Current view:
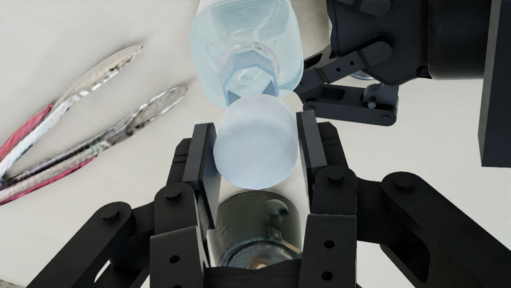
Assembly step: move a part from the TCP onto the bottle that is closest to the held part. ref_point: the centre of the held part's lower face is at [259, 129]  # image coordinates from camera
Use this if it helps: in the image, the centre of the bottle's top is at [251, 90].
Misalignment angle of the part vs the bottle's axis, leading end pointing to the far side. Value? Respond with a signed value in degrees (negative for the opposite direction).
2

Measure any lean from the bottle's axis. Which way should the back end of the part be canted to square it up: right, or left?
It should be canted right.

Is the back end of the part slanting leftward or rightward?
It slants leftward.
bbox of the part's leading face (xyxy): [219, 93, 298, 161]
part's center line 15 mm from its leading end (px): [259, 149]
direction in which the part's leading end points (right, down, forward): [0.00, -0.54, 0.84]
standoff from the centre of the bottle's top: 34.5 mm
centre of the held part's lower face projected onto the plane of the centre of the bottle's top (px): [250, 90]
